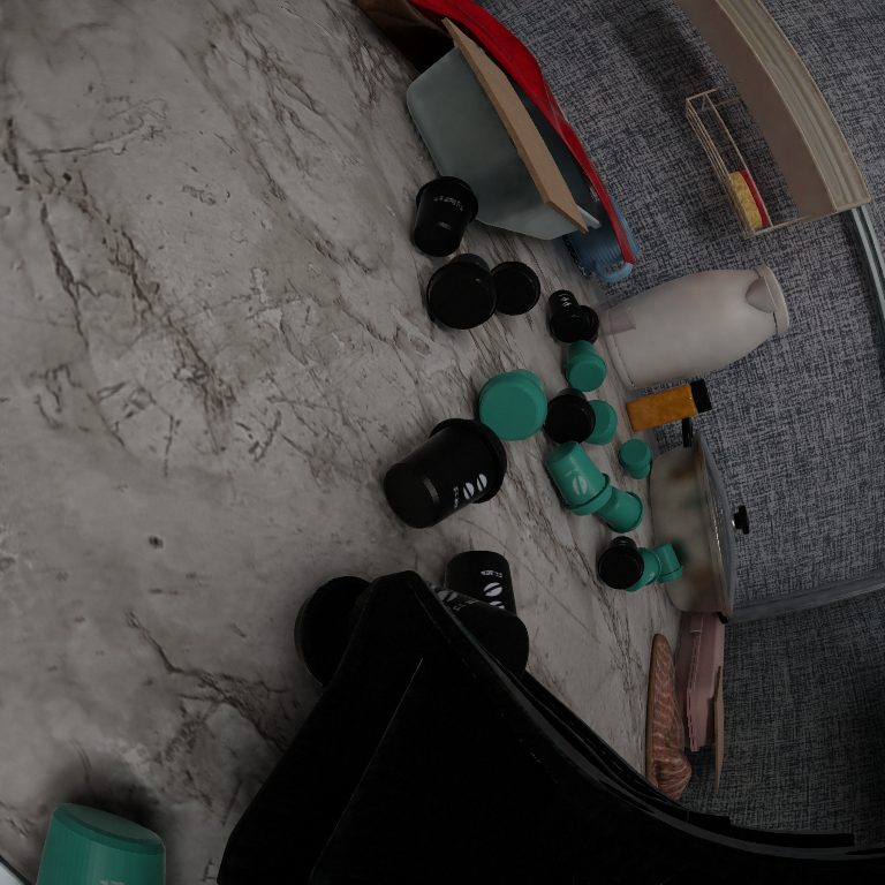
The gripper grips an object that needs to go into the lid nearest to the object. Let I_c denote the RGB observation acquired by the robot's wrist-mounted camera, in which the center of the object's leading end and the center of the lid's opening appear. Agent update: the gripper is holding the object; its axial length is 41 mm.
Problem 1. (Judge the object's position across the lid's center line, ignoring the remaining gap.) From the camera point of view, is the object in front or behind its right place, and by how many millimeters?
Behind, 4.8 mm
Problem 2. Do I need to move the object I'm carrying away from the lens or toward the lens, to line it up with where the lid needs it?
I need to move it toward the lens.
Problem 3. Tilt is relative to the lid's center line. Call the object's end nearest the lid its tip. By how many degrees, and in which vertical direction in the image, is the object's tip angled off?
14° up
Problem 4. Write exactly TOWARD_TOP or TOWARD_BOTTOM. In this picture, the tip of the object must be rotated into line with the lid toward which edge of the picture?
TOWARD_BOTTOM
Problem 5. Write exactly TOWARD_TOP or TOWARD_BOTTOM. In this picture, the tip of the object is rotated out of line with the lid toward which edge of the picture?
TOWARD_TOP
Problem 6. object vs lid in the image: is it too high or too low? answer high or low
high
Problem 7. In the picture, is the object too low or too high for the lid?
It's too high in the picture.
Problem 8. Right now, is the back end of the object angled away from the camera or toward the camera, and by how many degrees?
Toward the camera, 4 degrees
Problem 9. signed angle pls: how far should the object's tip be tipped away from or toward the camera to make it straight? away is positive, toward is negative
-4°
